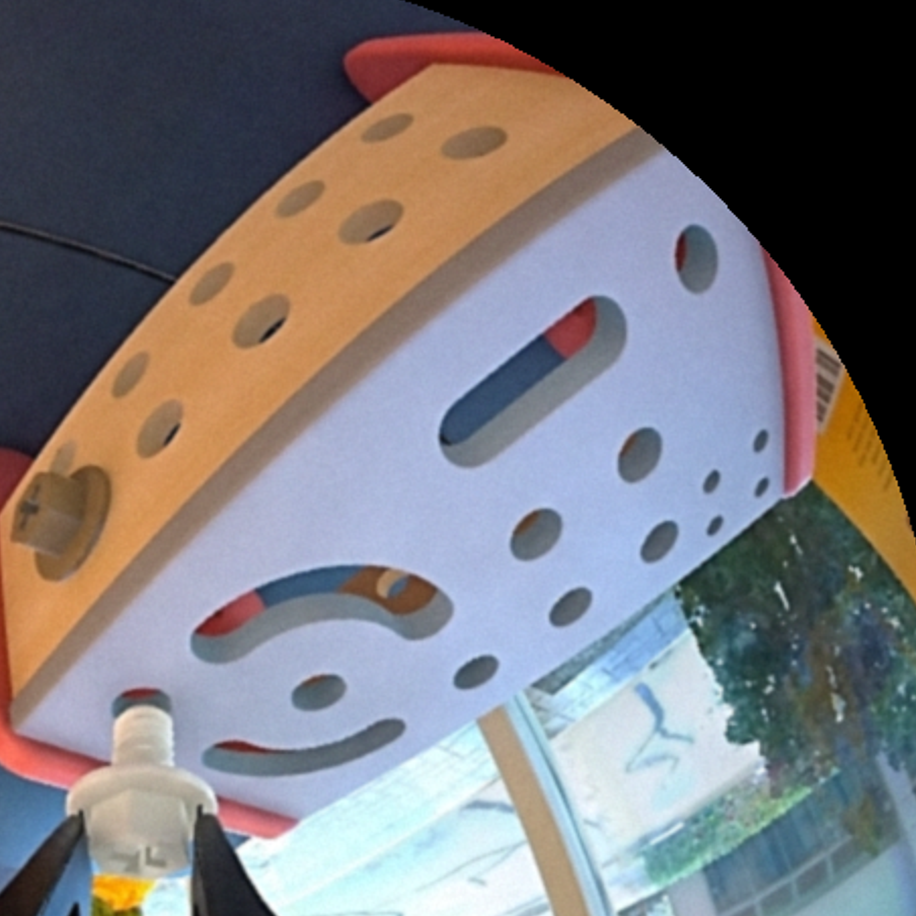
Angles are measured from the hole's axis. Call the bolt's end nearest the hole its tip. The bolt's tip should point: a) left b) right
a
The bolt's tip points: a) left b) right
b
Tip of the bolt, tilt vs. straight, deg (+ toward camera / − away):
-5.7°
